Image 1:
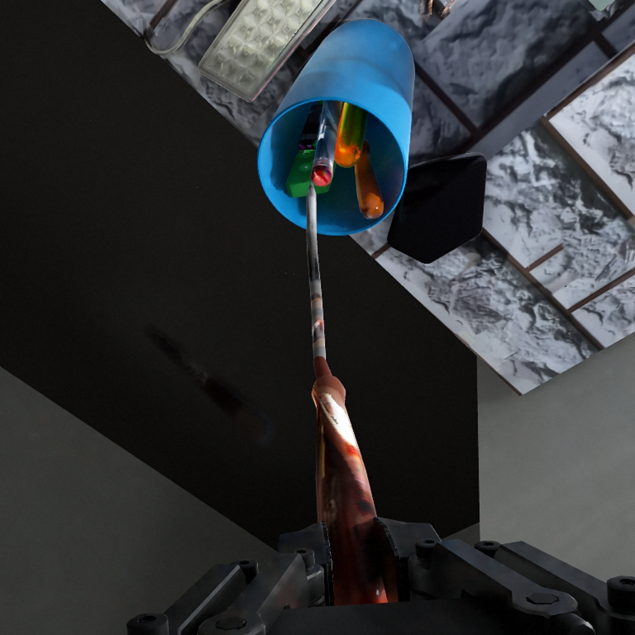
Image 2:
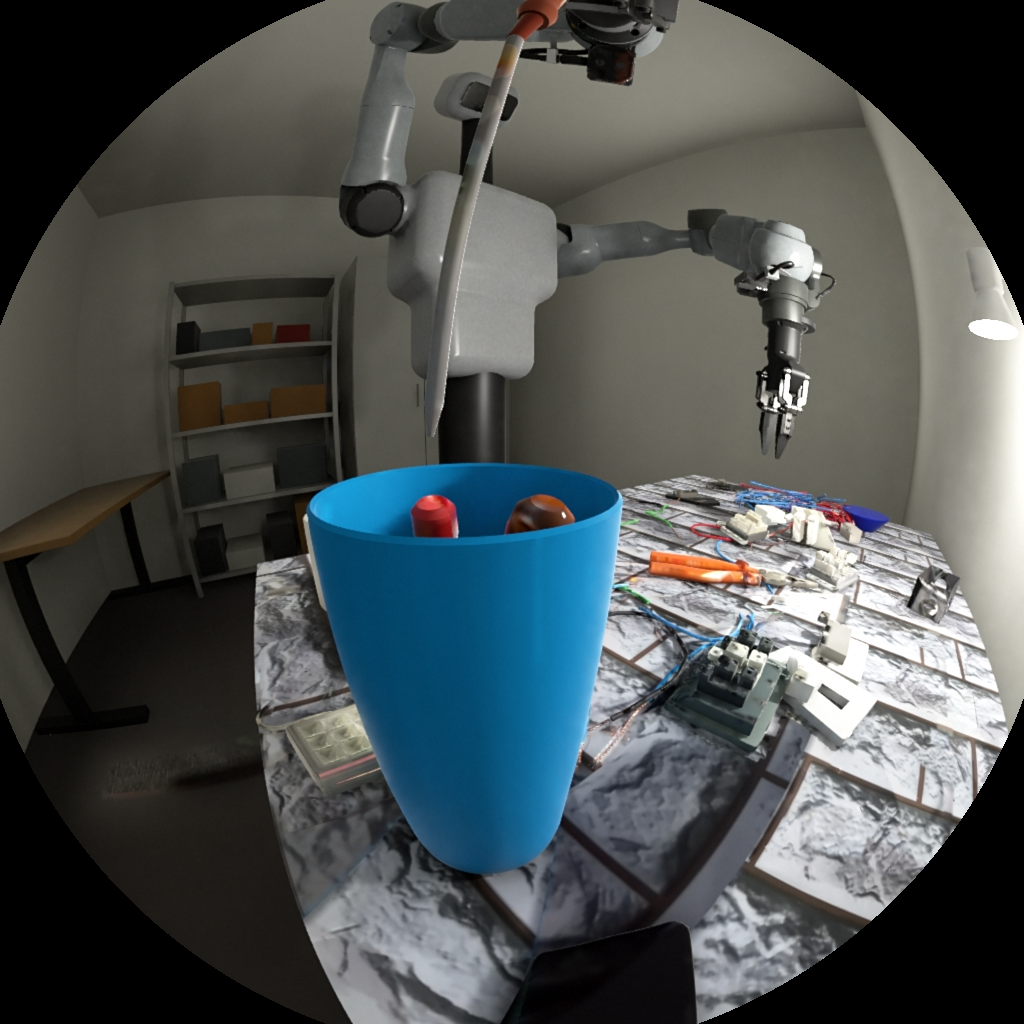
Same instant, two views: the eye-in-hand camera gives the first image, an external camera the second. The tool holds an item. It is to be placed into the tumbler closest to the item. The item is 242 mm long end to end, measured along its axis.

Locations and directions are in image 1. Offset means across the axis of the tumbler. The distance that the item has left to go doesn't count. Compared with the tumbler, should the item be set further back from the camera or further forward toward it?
Further forward
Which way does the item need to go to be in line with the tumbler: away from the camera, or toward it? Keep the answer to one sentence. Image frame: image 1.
It needs to go toward the camera.
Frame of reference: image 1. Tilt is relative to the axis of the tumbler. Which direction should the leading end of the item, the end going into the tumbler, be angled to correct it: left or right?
right
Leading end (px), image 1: [310, 184]
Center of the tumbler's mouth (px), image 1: [330, 171]
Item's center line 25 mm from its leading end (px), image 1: [314, 209]
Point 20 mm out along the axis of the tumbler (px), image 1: [324, 187]
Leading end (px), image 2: [430, 436]
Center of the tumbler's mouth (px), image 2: [463, 487]
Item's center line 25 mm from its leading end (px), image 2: [448, 342]
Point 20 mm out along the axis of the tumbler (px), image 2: [462, 412]
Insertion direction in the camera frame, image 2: [0.00, 0.96, 0.28]
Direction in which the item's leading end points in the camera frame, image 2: [-0.23, 0.90, 0.36]
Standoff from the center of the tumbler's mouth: 14.0 mm
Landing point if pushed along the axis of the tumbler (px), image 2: [431, 487]
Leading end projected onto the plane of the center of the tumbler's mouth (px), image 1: [315, 173]
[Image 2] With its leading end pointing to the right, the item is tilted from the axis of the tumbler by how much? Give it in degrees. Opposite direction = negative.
-12
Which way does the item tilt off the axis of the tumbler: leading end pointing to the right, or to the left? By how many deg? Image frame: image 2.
12 degrees left
